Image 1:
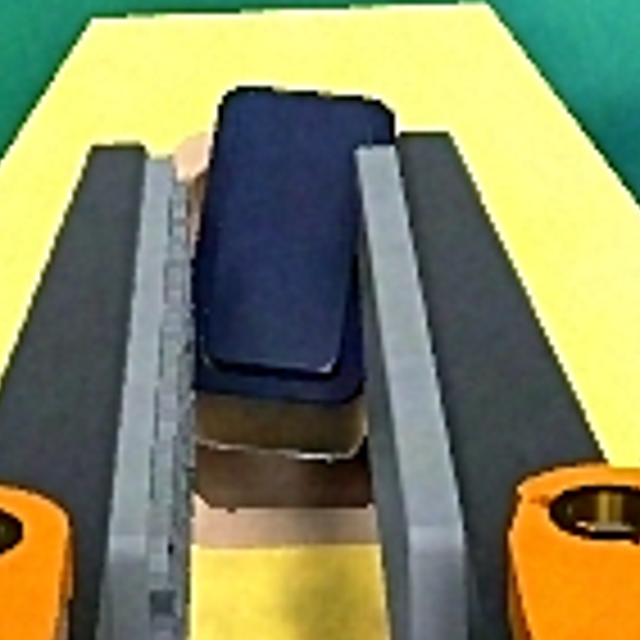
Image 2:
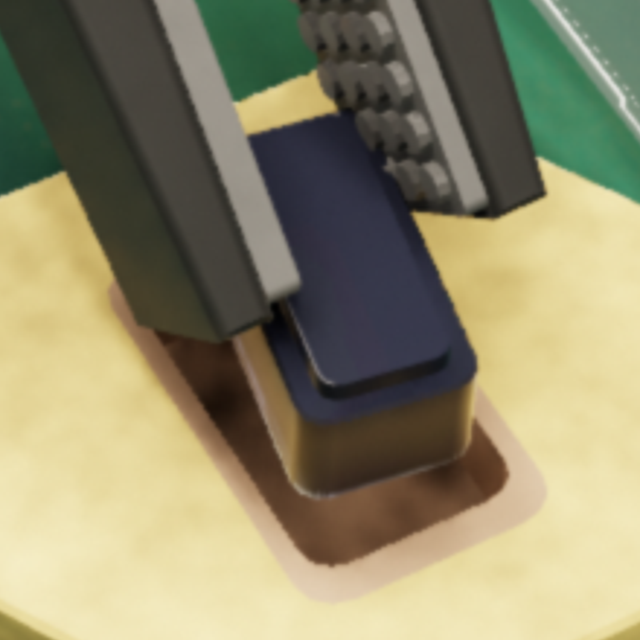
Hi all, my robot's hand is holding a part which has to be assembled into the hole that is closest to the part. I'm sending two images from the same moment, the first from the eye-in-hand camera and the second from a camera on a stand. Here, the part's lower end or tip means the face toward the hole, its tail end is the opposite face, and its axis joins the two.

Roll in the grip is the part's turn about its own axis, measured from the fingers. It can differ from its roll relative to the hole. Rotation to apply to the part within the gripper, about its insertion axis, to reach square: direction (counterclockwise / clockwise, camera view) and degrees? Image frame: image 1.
counterclockwise, 9°
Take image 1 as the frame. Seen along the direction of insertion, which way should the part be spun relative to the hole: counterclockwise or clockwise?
It should be spun counterclockwise.
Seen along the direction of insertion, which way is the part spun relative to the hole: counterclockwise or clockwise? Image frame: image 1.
It's spun clockwise.
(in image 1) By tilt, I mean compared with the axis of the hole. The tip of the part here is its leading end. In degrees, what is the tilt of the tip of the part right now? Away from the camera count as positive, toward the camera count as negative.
-4°
